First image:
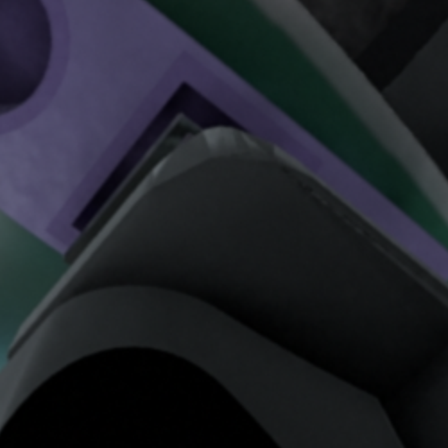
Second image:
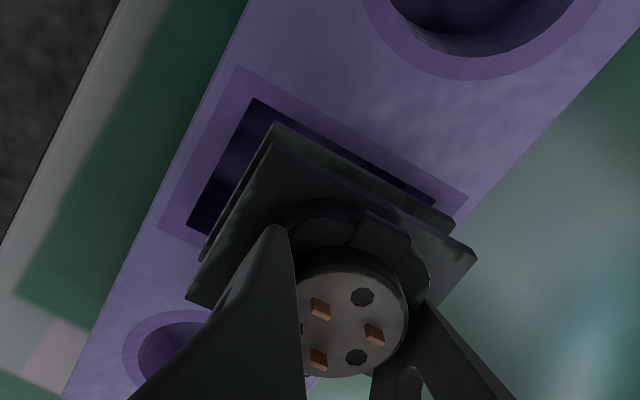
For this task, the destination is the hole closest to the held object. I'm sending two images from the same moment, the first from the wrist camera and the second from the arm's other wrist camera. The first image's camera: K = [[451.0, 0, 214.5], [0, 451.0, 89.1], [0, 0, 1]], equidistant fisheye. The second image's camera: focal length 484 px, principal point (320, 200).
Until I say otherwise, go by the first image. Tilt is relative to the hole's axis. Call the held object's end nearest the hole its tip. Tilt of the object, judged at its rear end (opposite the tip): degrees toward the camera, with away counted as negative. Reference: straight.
-7°
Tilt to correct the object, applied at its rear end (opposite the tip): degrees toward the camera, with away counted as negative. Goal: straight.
7°
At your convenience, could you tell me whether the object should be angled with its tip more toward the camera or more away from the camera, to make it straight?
Away
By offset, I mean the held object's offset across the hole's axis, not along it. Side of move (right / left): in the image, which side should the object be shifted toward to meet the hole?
Right
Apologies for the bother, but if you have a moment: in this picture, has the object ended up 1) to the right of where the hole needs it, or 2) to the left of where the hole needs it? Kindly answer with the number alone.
2
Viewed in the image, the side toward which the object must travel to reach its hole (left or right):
Right
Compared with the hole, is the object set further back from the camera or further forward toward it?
Further back
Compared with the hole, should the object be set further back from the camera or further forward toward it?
Further forward
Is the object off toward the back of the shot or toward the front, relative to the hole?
Toward the back
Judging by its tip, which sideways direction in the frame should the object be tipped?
Right
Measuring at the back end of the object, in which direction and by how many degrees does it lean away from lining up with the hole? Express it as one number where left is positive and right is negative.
-3°
